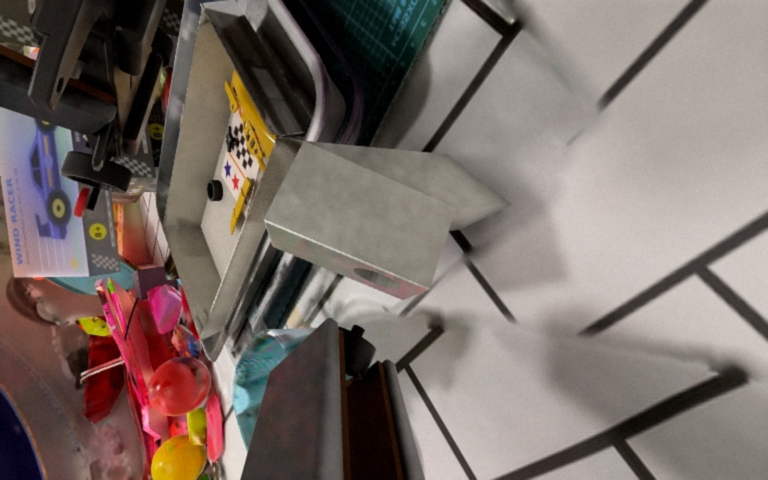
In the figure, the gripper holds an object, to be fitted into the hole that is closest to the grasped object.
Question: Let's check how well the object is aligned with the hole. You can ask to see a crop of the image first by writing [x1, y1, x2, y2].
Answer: [280, 230, 460, 410]
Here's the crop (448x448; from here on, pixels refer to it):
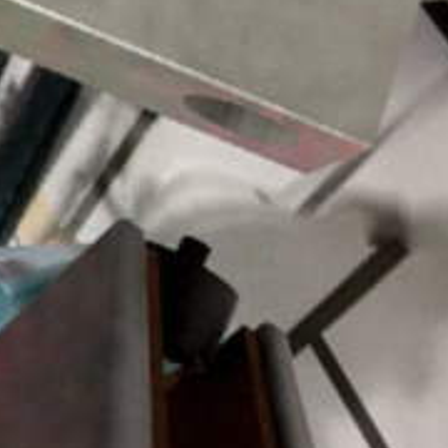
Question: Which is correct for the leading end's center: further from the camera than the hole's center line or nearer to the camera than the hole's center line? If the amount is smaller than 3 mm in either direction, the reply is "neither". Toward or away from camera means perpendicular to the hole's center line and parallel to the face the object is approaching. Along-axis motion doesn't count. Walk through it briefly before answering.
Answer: Leading end at (197,243), hole at (241,121)
Gap along the axis ≈ 18.5 mm
Pushed straight in, it lands at (248,110)
Its miss has a component of 13.1 px nearer to the camera
Scale that way ≈ 1.62 px/mm
Offset = 13.1 / 1.62 = 8.1 mm
So: Nearer
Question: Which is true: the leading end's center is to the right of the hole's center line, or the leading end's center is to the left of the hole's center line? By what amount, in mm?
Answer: 0.3 mm right
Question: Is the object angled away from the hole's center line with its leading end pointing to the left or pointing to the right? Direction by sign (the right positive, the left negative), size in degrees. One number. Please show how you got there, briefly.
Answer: Leading end at (197,243)
10 mm back along its center line: (159,316)
If it were straight, that would be at (167,321)
The difference has a component of 9.3 px to the left
At about 8.2 px/mm, that's 9.3 / 8.2 = 1.1 mm
Its back end leans asin(1.1 / 10) = 6° that way, so its leading end points to the right
So: 6
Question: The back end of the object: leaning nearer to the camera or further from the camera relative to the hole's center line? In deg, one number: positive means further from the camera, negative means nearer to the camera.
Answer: -10
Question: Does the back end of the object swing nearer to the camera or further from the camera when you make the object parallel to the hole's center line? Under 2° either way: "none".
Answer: Further
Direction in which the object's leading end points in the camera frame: [0.43, -0.77, 0.47]
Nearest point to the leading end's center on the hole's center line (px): (193,247)
